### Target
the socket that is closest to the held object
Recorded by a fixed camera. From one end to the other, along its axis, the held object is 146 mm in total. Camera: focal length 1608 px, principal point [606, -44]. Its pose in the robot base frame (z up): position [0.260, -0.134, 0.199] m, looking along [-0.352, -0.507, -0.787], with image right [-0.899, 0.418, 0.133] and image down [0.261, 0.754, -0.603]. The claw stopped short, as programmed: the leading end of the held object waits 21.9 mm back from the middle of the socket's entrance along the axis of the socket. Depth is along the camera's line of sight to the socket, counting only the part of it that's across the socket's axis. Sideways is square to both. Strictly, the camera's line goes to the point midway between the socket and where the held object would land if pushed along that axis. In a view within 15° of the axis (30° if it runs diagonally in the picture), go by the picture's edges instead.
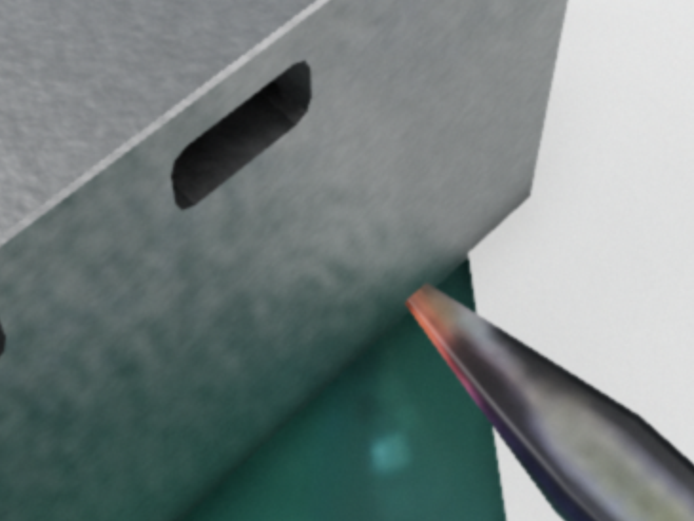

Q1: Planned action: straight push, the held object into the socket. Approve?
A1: Yes. It's lined up and straight, so push it straight in.
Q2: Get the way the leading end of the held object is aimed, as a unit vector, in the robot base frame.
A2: [0.40, -0.92, 0.00]
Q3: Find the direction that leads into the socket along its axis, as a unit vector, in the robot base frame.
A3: [0.40, -0.92, 0.00]
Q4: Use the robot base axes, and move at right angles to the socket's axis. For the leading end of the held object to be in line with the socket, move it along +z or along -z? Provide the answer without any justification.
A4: -z
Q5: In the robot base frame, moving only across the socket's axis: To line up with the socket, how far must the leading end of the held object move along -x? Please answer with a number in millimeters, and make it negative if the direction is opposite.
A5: +0.5
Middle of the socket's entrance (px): [244, 135]
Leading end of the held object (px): [416, 293]
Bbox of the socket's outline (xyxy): [168, 51, 311, 218]
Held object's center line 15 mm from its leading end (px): [548, 416]
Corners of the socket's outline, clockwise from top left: [168, 160], [310, 51], [311, 112], [177, 218]
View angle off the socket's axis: 66°
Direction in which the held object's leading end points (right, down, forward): [-0.74, -0.59, 0.33]
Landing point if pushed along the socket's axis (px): [238, 128]
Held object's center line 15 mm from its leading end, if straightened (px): [549, 416]
